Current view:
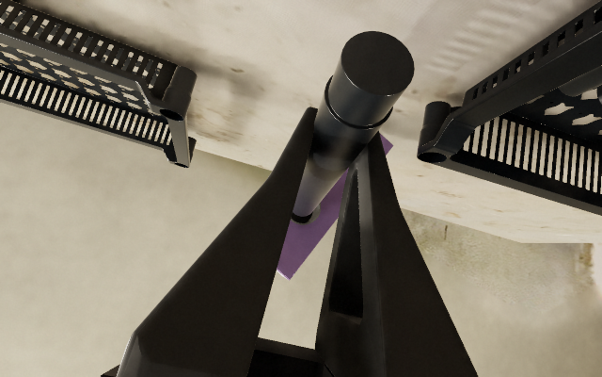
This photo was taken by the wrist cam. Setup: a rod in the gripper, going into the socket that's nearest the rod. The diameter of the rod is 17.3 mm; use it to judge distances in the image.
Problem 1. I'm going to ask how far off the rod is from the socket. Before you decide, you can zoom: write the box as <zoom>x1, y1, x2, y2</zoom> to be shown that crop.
<zoom>260, 150, 360, 250</zoom>
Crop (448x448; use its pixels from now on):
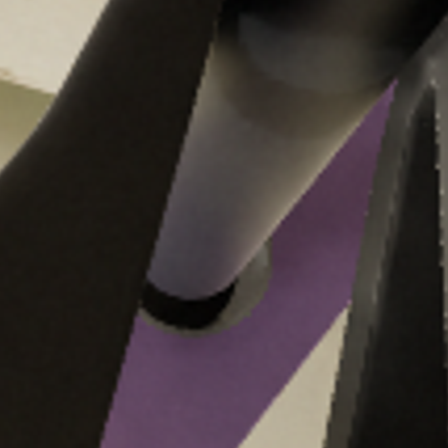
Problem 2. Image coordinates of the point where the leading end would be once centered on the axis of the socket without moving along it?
[202, 245]
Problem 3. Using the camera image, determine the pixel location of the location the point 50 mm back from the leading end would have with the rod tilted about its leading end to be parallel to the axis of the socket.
[289, 175]
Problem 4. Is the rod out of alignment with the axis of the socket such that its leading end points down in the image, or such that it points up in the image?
Down
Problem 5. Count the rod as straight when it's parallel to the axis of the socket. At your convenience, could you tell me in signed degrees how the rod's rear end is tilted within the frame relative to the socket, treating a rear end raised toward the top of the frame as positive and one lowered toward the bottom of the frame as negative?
+4°
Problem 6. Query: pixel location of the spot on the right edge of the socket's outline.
[266, 253]
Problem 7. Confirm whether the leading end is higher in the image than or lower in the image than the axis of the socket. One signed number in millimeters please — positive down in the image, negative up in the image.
-0.8
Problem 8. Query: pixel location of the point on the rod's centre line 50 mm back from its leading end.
[240, 144]
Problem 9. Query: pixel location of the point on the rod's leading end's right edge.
[248, 240]
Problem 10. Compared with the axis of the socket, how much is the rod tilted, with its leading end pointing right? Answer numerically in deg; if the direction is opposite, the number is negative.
6
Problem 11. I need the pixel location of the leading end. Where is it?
[189, 240]
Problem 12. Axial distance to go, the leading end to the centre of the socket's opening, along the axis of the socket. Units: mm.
Unclear from nearly end-on: about 0 to 18 mm. A side view would help.
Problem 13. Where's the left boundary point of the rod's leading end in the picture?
[130, 239]
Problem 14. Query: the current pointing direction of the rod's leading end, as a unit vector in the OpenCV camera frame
[-0.11, 0.26, 0.96]
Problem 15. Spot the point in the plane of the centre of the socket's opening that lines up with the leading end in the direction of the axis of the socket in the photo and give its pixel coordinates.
[180, 246]
